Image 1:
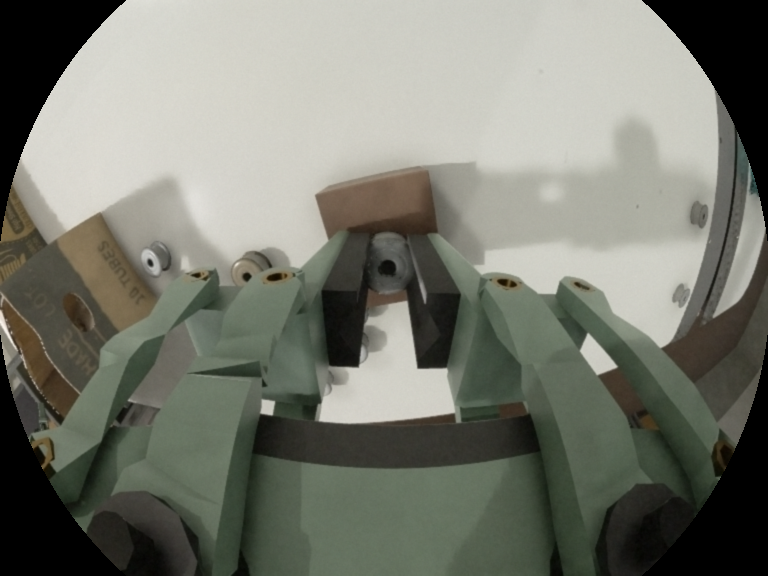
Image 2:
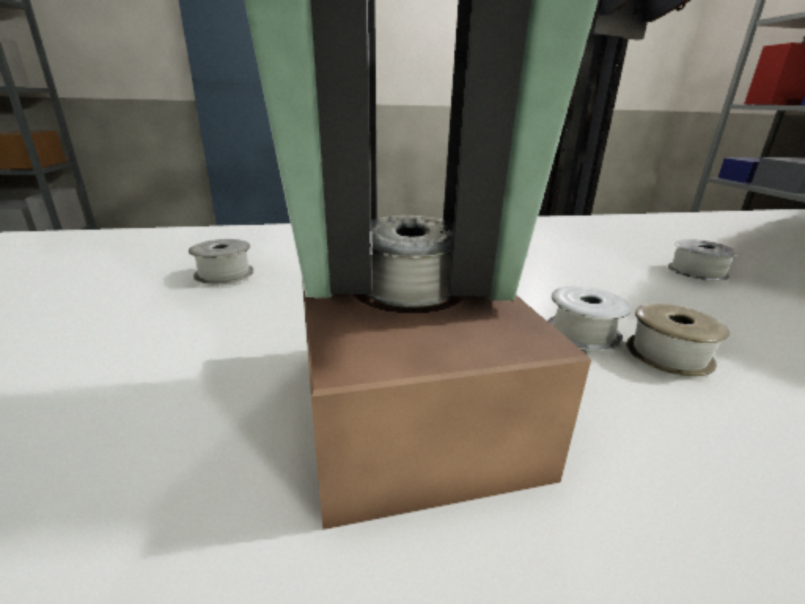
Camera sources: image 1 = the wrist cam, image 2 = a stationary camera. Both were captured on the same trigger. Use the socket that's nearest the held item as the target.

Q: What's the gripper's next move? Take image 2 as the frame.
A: Tilt the held item's back end 4.6 degrees away from the viewer, pivoting on its leading end. Shift the held item 1.5 mm away from the viewer. Then slide it straight in.
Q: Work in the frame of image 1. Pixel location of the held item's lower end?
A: [387, 257]
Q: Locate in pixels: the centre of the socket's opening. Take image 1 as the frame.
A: [387, 259]
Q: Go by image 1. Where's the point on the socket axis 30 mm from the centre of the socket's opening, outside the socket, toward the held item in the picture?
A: [388, 298]
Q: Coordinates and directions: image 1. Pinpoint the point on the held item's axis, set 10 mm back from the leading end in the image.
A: [387, 266]
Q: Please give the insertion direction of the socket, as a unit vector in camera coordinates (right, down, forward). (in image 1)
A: [0.00, -0.49, 0.87]
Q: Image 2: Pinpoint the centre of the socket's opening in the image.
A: [408, 287]
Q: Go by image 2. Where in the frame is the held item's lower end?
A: [409, 283]
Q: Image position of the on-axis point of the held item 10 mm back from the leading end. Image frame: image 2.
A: [410, 239]
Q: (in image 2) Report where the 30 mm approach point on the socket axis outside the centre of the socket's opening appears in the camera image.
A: [413, 137]
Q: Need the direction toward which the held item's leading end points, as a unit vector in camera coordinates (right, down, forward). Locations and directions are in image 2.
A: [-0.02, 0.87, 0.50]
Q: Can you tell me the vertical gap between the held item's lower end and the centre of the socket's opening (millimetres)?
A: 1.4
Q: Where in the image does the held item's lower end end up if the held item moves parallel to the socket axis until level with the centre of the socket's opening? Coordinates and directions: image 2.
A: [409, 290]
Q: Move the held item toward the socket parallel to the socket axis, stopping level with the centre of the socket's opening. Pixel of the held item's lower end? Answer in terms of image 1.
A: [387, 256]
